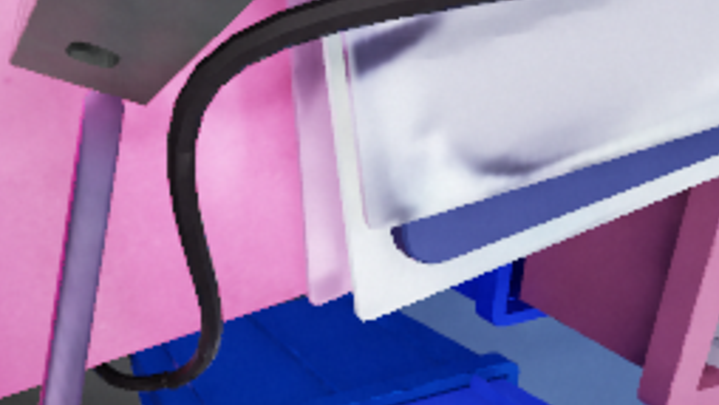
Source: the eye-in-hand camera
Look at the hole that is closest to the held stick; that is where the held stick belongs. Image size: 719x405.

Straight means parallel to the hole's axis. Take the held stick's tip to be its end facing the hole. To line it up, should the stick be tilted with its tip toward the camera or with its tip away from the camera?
Tilt it 11.6° with its tip away from the camera.
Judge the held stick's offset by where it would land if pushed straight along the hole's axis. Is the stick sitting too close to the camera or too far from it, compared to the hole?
Too far
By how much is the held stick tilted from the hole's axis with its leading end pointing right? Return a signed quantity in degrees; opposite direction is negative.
-1.1
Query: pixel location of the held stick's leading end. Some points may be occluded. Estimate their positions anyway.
[105, 94]
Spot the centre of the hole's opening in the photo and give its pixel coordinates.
[92, 55]
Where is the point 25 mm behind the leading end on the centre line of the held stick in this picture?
[83, 244]
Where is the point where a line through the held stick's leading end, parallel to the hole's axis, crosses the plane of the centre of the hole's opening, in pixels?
[107, 82]
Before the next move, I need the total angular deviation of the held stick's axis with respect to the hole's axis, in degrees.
11.7
